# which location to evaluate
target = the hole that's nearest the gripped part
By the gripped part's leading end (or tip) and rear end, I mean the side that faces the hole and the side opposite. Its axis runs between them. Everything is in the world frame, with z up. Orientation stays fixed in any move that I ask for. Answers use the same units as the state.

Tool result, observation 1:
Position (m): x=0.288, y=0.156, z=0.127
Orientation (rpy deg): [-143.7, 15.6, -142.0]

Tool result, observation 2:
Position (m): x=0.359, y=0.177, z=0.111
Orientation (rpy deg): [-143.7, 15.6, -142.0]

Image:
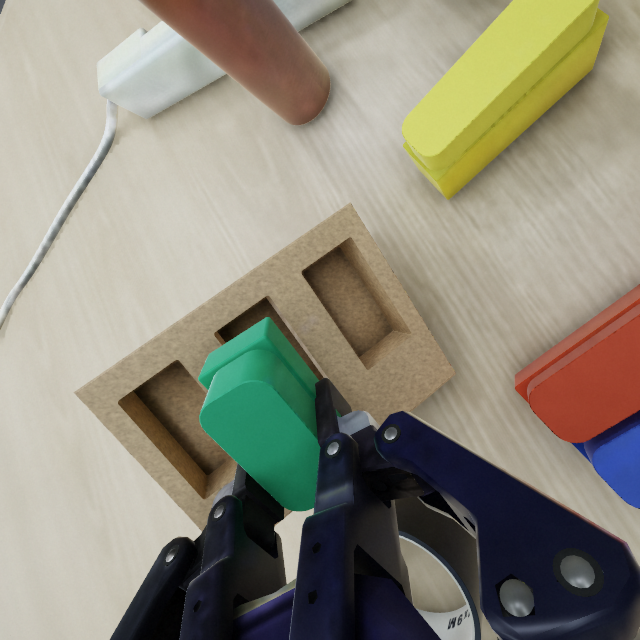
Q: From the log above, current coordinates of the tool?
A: x=0.359, y=0.177, z=0.111
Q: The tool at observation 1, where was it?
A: x=0.288, y=0.156, z=0.127
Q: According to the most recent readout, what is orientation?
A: [-143.7, 15.6, -142.0]
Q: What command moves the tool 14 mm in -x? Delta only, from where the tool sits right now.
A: x=-0.014, y=0.000, z=0.000
